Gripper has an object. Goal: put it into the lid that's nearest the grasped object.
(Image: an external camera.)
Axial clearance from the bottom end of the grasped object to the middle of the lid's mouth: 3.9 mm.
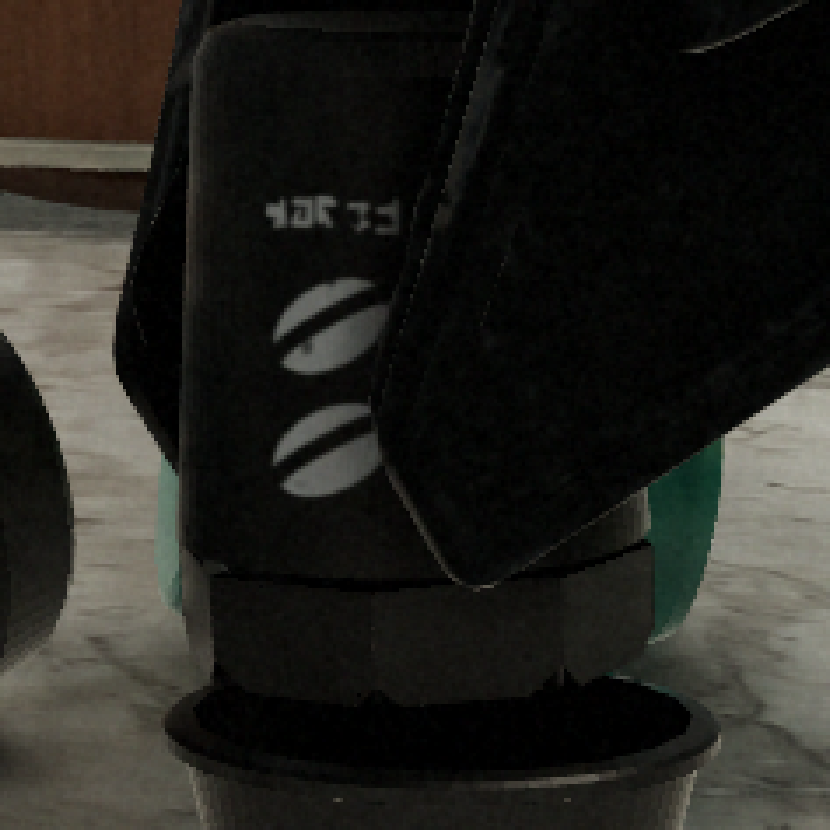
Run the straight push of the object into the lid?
Not yet. Tilt the object's tail end 3° to the right, pivoting on its bottom. Shift the object 2 mm to the right and 2 mm toward the viewer. Then guide it straight in.

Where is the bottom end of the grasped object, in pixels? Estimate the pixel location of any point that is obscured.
[419, 649]

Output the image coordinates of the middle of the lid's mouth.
[445, 713]

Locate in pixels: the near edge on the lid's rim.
[446, 773]

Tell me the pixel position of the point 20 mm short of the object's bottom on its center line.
[408, 350]

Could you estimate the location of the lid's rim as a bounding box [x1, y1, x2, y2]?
[193, 661, 689, 773]

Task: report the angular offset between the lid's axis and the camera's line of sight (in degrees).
77°

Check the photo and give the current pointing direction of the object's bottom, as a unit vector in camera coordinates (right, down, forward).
[-0.01, 0.96, 0.27]

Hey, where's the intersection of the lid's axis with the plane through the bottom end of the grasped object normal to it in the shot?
[446, 656]

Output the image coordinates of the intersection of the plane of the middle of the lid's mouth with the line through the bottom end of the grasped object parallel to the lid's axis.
[418, 705]
